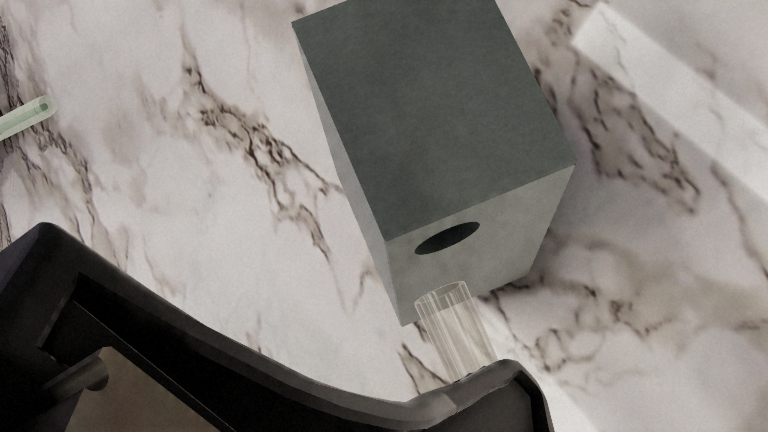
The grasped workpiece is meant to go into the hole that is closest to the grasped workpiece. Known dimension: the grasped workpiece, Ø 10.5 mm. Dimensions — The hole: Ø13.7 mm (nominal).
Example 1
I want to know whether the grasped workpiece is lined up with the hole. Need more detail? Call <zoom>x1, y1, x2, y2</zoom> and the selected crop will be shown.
<zoom>290, 180, 530, 420</zoom>
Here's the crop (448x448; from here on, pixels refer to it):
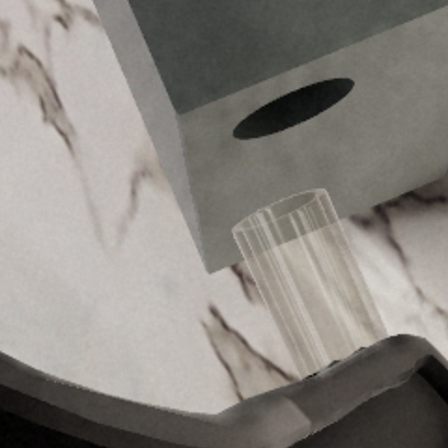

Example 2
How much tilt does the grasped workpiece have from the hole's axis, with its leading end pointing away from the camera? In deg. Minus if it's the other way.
-1

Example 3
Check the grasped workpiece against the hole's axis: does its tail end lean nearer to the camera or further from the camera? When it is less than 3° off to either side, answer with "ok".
ok
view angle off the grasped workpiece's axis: 80°

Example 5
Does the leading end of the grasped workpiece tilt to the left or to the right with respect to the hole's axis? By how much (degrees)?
0°

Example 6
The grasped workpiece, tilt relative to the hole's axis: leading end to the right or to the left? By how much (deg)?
0°
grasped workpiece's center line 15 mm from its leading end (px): [339, 346]
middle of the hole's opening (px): [293, 109]
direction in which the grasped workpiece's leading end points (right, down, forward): [-0.39, -0.88, 0.27]
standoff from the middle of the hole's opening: 9.1 mm
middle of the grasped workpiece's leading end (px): [278, 210]
